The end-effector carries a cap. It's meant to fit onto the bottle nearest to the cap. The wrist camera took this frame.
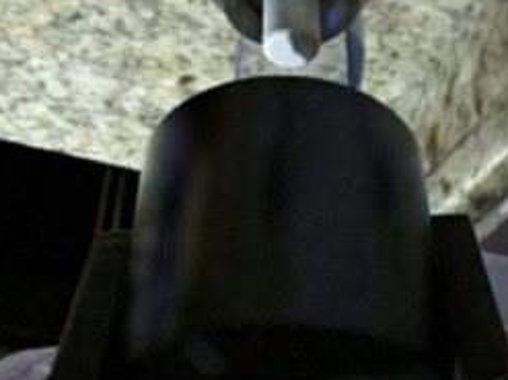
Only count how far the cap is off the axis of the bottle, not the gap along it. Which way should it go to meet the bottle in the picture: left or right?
Right
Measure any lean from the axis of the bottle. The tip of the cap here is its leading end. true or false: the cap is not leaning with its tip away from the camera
false
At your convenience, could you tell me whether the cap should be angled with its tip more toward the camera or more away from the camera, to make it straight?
Toward
